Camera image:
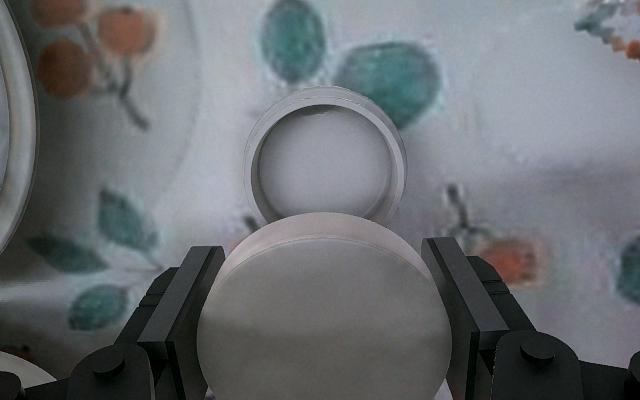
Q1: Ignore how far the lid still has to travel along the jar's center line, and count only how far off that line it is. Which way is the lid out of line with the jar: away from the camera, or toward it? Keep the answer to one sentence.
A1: It is out of line away from the camera.

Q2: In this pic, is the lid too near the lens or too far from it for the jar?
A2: Too far

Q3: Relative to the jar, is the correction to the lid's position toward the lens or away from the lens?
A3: Toward the lens

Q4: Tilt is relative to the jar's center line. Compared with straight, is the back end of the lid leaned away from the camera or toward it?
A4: Away from the camera

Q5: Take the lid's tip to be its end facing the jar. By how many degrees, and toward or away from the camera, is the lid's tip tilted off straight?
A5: 6.6 degrees, toward the camera.

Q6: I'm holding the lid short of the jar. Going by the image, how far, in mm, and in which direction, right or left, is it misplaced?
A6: 1.4 mm, right
